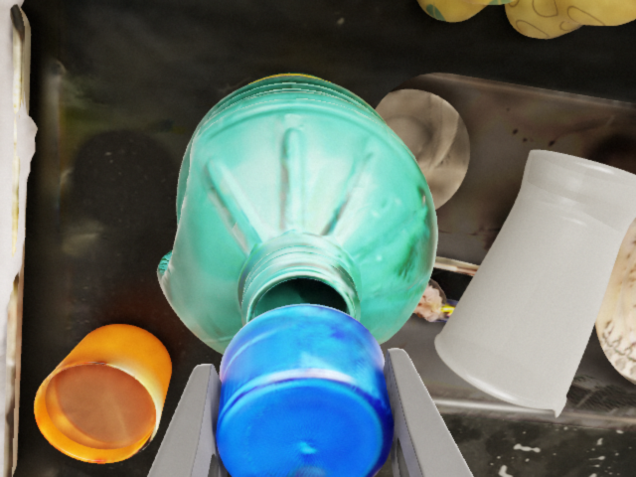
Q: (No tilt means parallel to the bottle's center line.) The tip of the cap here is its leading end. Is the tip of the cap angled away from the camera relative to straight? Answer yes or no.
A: no
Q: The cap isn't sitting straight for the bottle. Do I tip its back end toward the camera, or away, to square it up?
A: Toward
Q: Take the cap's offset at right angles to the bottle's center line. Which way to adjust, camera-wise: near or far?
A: Near.
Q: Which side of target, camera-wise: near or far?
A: Far.
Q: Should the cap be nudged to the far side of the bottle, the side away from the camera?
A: No
